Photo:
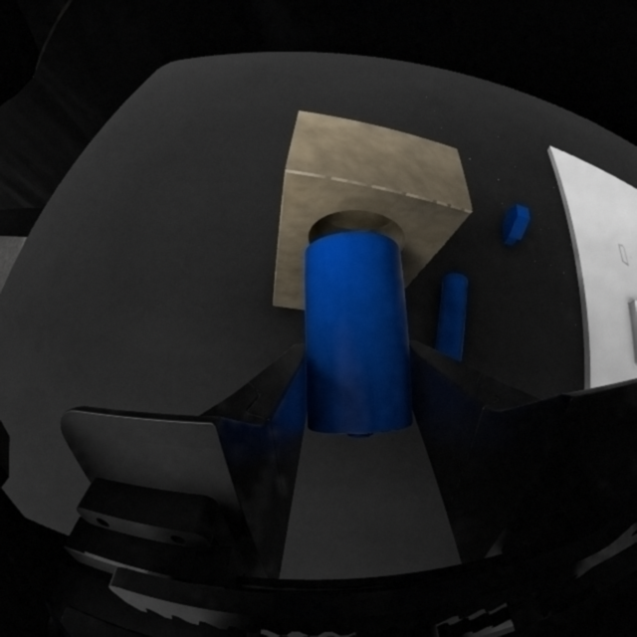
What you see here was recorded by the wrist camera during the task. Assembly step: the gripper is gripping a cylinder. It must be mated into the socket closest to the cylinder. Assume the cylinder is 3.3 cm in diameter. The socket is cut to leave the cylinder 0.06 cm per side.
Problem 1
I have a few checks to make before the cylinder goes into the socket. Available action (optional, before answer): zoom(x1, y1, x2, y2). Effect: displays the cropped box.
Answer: zoom(170, 120, 560, 510)
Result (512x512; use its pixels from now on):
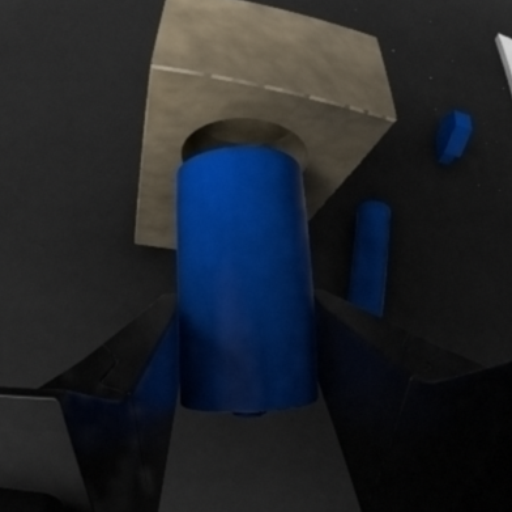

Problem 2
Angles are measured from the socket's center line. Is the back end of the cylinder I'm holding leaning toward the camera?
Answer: No.

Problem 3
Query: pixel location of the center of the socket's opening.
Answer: (244, 159)

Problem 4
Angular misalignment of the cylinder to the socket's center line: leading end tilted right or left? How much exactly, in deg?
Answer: Left, 6°

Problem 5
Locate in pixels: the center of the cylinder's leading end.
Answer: (238, 173)

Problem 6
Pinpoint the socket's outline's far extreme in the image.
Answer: (243, 192)

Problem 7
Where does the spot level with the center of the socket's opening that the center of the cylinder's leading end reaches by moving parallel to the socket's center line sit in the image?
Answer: (239, 160)

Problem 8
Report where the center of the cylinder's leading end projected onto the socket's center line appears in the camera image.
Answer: (244, 173)

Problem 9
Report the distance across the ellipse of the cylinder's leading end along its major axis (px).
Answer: 126 px

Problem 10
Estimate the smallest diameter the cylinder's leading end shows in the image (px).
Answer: 51 px

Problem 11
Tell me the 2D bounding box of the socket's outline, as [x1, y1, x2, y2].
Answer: [181, 118, 308, 192]

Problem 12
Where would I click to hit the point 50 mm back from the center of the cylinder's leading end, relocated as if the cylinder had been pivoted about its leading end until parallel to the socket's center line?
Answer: (227, 367)

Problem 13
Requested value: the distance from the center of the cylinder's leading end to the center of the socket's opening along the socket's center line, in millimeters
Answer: 4.4 mm

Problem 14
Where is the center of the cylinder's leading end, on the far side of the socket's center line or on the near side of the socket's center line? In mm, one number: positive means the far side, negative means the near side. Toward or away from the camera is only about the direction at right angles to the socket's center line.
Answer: 0.4

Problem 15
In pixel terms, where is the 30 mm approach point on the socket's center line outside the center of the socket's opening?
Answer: (240, 264)
